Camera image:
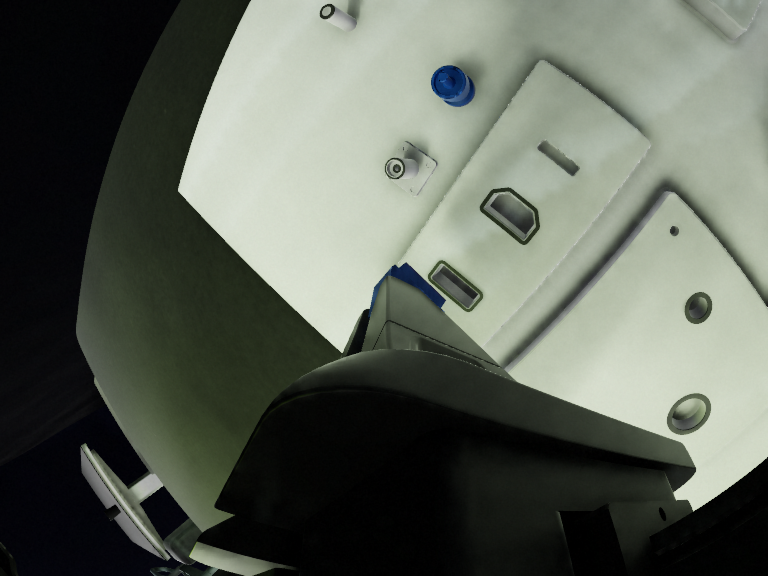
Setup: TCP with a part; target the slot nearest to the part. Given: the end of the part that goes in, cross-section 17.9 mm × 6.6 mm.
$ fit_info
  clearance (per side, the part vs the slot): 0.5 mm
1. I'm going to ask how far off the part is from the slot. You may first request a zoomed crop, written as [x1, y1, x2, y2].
[360, 190, 500, 330]
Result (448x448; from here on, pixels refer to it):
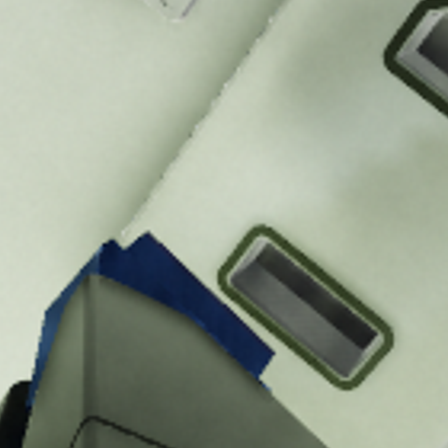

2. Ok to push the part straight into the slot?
Not yet. Swing the part's back end 2 deg left and 3 deg up in the image, pivoting on its leading end. Roll it 6 deg counterclockwise, as seen from its back end. Shift the part 5 mm right and 8 mm down in the image. Then slide it straight in.
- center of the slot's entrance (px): [304, 308]
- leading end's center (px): [192, 312]
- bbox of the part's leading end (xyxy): [109, 229, 276, 392]
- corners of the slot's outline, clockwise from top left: [261, 237], [382, 337], [346, 379], [228, 281]
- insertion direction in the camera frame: [0.43, -0.29, 0.86]
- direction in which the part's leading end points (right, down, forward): [0.40, -0.34, 0.85]
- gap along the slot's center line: 29 mm
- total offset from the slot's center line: 9 mm
